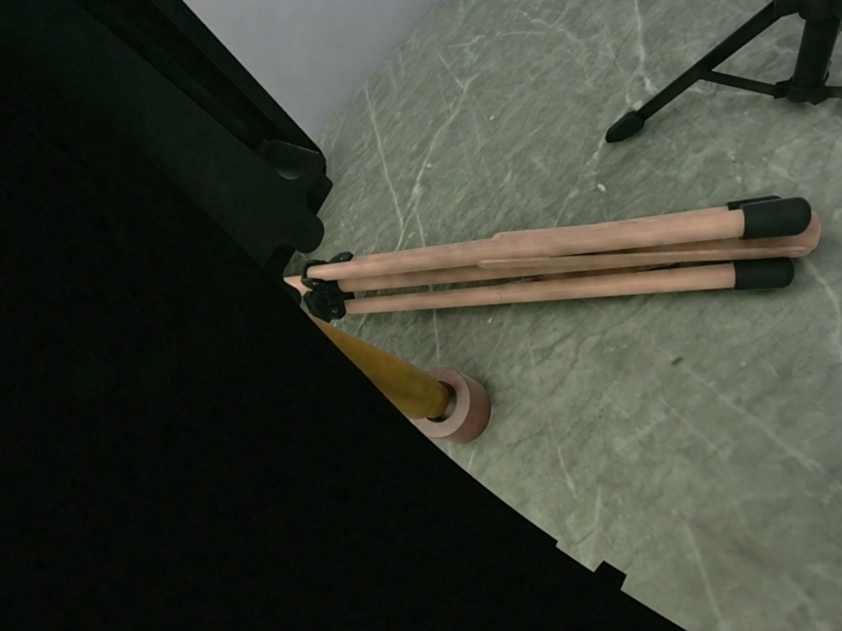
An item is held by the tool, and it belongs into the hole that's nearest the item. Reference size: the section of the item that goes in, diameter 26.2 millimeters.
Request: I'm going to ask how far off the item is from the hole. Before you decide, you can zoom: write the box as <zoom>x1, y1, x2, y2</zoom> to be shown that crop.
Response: <zoom>340, 310, 500, 470</zoom>
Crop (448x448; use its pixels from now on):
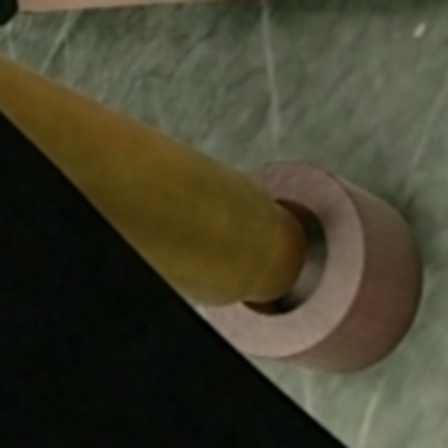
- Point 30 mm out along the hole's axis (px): (206,230)
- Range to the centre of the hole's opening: 26.6 cm
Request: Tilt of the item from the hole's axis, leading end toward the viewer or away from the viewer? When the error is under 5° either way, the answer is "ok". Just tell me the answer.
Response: ok
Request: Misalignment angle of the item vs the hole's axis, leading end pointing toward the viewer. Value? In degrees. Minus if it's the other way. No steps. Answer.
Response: -3
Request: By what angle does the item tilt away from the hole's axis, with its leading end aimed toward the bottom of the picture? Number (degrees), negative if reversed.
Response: -1
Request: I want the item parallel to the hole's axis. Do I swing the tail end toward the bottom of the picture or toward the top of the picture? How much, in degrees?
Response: Up, 1°
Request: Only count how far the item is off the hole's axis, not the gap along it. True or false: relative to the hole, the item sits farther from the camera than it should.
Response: True
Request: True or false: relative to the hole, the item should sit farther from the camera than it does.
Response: False
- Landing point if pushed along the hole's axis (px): (270,254)
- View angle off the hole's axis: 33°
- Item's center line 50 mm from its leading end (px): (146,212)
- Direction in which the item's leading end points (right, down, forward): [0.51, 0.34, 0.79]
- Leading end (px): (264,252)
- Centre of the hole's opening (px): (276,256)
